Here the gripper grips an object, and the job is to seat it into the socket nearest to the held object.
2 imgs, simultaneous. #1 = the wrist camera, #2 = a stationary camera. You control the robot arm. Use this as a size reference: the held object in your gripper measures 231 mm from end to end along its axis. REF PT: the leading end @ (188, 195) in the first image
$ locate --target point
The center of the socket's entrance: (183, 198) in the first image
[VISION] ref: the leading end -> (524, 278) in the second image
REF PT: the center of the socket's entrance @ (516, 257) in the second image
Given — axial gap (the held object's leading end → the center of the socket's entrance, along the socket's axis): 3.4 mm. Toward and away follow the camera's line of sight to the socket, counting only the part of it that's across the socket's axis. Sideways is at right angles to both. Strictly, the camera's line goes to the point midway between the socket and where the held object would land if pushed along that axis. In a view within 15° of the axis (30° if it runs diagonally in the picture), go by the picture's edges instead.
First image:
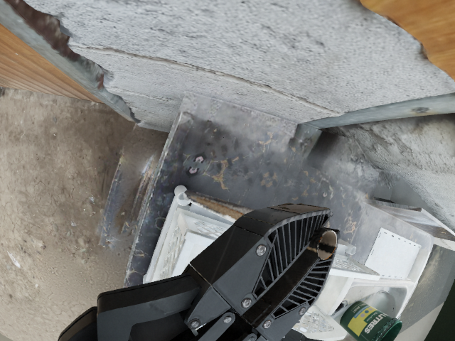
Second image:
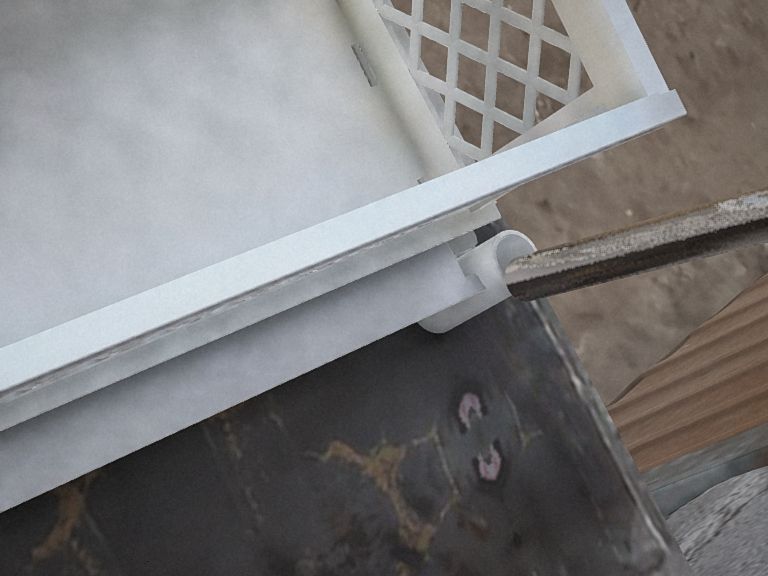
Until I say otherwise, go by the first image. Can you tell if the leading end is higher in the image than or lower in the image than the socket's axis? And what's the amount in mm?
5.5 mm higher
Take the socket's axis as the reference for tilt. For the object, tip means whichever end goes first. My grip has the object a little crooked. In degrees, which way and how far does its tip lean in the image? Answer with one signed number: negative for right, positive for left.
10°
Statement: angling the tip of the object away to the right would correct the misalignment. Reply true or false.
true
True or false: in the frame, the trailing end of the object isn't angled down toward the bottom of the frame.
True
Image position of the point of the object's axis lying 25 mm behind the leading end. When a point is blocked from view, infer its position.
(194, 197)
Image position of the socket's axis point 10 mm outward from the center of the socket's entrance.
(184, 200)
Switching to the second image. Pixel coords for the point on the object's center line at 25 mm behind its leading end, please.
(566, 267)
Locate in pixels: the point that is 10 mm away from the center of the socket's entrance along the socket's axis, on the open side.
(533, 247)
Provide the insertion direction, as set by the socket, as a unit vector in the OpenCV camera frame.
[-0.52, 0.32, 0.79]
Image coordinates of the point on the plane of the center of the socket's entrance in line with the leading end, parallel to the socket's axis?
(518, 281)
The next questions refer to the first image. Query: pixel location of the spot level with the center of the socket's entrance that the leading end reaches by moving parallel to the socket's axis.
(188, 194)
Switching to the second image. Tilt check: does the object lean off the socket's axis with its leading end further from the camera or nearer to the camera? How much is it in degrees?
8° further
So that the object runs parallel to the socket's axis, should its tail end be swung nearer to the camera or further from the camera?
further
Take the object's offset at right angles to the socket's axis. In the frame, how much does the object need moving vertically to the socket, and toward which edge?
7.4 mm, toward the top edge
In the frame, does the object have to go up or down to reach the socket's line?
It has to go up in the frame.
